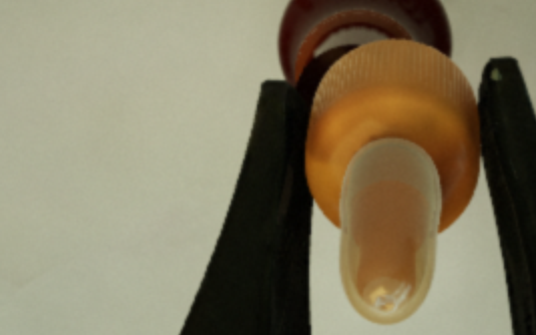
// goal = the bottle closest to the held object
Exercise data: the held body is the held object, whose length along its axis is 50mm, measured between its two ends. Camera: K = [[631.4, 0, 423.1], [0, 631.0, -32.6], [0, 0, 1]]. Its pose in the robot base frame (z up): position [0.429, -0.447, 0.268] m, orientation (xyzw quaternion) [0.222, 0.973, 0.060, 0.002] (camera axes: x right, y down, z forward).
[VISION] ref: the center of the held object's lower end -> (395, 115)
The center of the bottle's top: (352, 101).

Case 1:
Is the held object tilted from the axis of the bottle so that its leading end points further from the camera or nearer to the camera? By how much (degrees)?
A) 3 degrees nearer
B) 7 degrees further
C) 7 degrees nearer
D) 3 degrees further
C
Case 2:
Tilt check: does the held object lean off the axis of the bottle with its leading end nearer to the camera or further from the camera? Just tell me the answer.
nearer
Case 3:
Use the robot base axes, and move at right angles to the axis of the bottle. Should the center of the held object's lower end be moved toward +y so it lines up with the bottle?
no
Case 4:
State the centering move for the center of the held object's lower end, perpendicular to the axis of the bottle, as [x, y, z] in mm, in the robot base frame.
[7.9, -4.4, 0.0]
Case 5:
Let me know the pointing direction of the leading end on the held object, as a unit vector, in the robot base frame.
[-0.05, -0.10, -0.99]
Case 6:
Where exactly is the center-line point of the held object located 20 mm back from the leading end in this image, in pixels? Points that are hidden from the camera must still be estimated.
(392, 170)
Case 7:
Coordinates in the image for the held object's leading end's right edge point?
(475, 127)
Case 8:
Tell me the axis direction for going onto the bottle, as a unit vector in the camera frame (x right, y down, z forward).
[-0.02, -0.12, 0.99]
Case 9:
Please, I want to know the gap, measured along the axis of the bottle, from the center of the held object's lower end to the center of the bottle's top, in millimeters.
6.9
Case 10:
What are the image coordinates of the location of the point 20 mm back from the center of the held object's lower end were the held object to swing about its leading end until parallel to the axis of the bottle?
(392, 157)
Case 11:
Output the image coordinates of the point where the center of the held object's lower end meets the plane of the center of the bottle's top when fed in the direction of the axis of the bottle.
(396, 104)
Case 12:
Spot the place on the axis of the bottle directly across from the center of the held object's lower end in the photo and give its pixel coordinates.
(349, 113)
